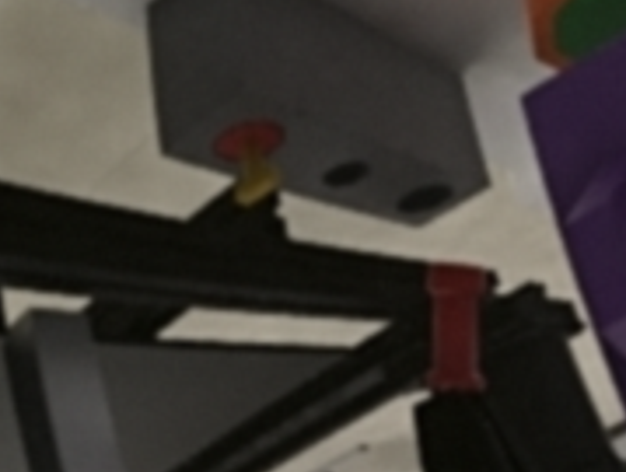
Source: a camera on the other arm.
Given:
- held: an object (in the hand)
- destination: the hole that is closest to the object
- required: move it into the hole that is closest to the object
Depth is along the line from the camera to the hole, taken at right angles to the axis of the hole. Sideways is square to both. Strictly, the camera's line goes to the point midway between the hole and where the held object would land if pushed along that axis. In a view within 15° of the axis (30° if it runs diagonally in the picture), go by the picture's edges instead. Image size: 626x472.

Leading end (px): (457, 264)
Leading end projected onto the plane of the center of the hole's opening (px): (437, 197)
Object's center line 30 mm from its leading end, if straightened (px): (486, 349)
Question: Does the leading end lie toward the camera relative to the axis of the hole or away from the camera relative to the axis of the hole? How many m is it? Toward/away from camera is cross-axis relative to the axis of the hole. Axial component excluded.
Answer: Hard to tell from this view: somewhere between 0.004 m toward and 0.010 m away. I'd look again from closer, or from another side.
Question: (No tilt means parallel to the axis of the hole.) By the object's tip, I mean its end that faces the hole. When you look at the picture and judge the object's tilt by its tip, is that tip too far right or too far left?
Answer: The tip is too far right.
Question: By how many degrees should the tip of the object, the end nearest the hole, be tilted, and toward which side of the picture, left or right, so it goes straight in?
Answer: 22° to the left
